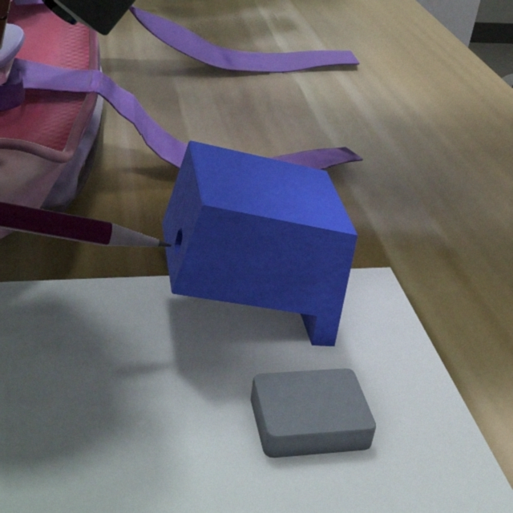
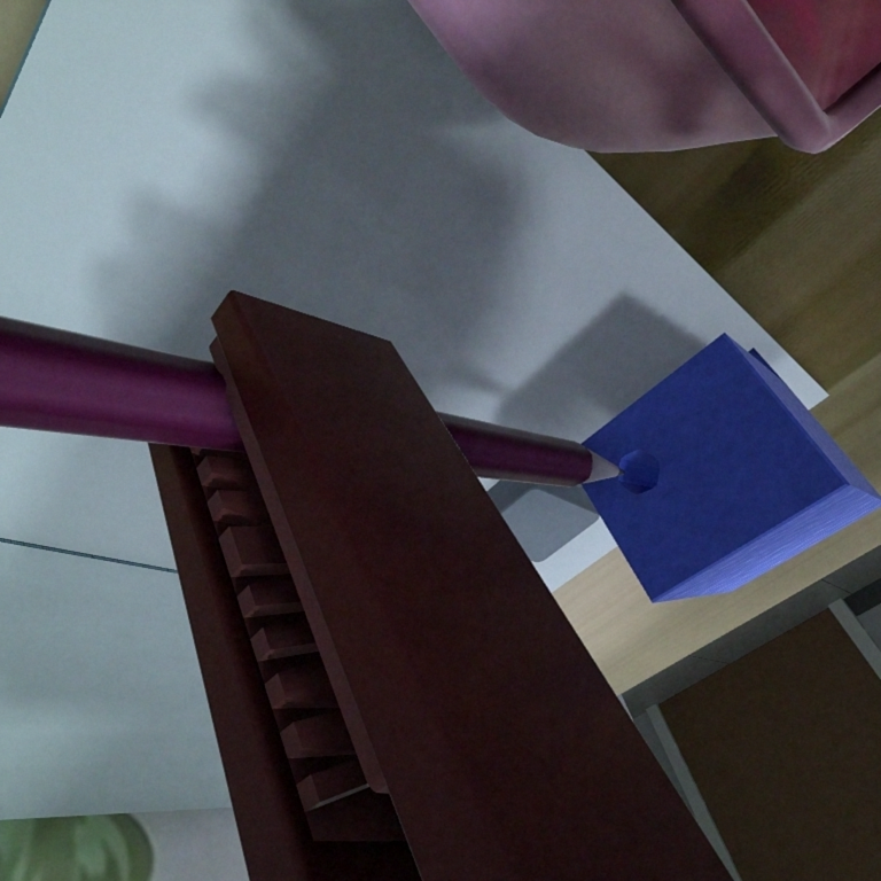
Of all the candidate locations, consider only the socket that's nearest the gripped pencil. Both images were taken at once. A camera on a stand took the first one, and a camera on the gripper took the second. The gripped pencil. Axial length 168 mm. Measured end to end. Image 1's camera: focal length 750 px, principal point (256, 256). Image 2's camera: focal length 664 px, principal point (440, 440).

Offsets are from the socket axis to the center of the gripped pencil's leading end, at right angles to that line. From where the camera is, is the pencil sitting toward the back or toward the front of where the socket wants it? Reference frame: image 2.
back

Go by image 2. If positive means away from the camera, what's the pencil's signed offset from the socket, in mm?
+2.1 mm

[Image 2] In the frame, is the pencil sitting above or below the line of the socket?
Below

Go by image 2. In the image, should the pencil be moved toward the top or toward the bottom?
Top
